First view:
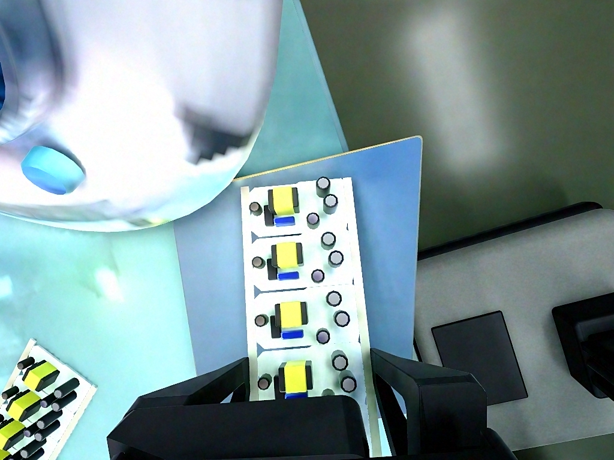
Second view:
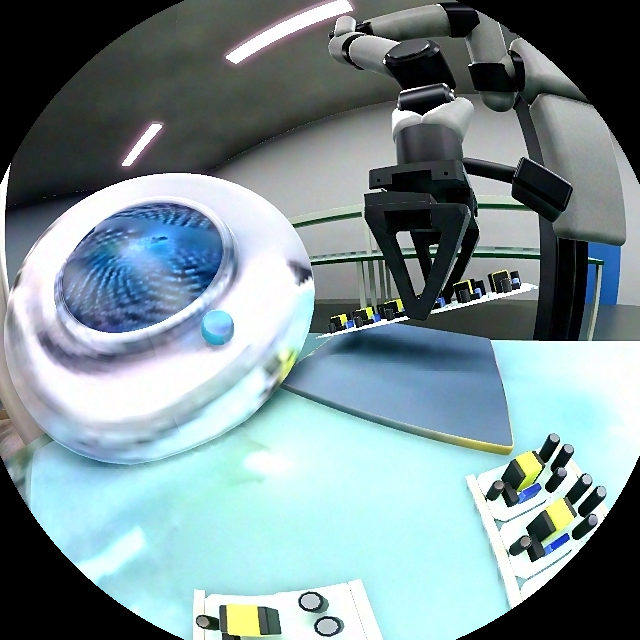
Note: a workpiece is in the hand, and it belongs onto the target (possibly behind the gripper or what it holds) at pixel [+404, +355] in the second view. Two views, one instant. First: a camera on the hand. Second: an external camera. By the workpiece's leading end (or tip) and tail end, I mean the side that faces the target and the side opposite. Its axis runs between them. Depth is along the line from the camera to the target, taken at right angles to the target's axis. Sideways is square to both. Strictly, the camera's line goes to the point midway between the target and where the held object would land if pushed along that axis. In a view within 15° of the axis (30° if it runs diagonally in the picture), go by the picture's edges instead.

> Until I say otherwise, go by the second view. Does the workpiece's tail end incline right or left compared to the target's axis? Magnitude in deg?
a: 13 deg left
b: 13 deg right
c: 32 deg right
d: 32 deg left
a

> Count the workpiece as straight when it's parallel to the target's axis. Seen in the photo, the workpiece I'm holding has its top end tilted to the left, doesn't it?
Yes

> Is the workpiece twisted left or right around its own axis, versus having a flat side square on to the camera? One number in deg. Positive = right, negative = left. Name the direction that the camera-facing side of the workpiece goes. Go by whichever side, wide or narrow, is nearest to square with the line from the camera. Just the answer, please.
-19

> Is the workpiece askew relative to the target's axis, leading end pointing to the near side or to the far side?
near side

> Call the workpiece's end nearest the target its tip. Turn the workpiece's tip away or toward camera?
away
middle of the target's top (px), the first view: (302, 306)
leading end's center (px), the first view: (308, 350)
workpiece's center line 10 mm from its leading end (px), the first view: (308, 352)
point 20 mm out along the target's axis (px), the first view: (296, 317)
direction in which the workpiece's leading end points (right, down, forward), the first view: [0.03, 0.20, 0.98]
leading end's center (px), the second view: (421, 313)
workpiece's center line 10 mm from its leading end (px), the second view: (418, 301)
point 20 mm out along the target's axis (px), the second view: (404, 333)
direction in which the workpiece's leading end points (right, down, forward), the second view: [0.26, 0.97, -0.01]
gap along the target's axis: 3.58 cm
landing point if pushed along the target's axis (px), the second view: (420, 353)
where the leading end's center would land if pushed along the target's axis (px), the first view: (317, 324)

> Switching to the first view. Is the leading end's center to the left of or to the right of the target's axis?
right
